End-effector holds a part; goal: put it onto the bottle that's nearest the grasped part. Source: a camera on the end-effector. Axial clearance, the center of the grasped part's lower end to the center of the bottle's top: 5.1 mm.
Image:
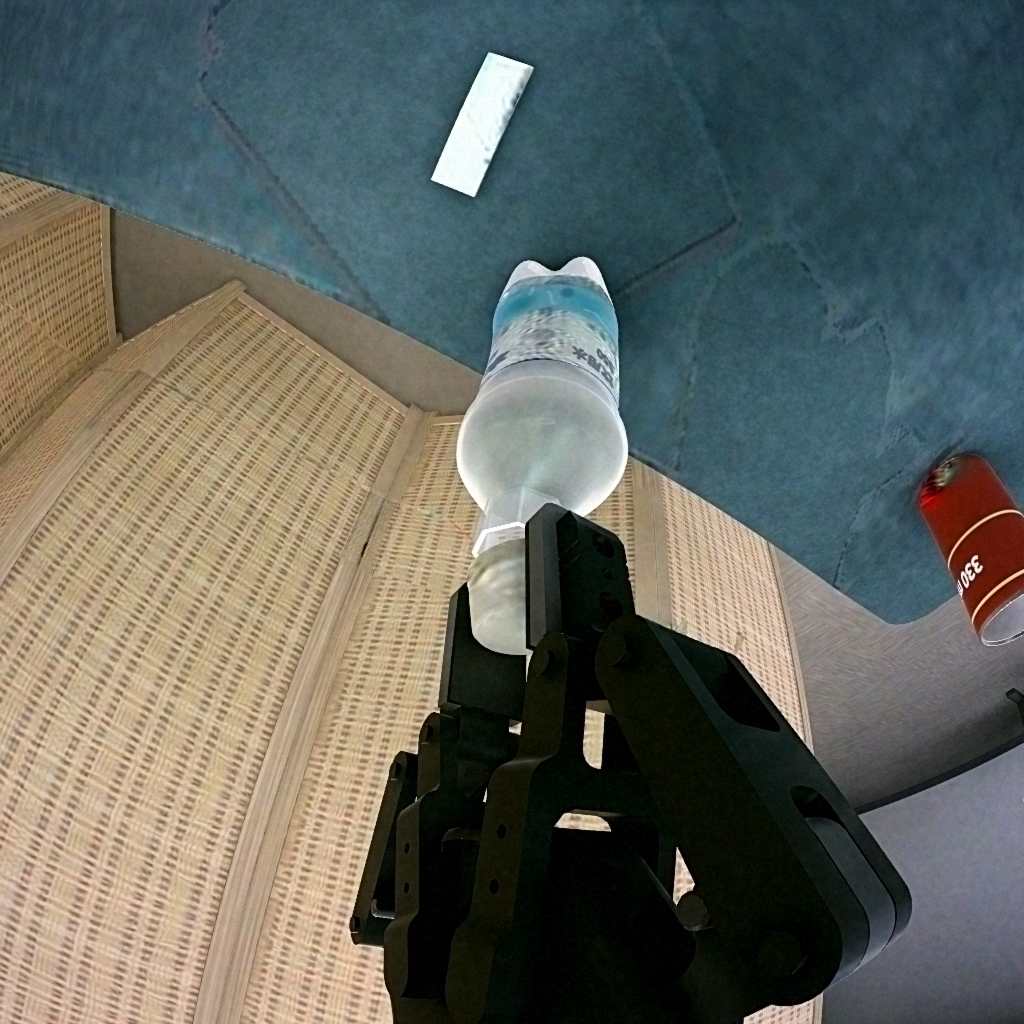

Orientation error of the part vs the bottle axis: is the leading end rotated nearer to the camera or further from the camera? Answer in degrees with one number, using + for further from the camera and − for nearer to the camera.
-4
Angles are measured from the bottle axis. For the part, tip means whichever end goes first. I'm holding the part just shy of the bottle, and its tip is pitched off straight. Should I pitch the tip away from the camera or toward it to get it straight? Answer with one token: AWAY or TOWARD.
AWAY
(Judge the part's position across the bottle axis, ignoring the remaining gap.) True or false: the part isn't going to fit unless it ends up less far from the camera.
True
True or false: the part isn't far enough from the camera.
False
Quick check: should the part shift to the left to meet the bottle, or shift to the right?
It should shift to the left.
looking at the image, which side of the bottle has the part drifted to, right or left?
right
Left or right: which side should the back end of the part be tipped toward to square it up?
Left
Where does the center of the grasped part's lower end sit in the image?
[526, 573]
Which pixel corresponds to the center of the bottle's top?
[519, 555]
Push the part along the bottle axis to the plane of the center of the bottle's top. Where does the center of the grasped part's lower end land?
[528, 558]
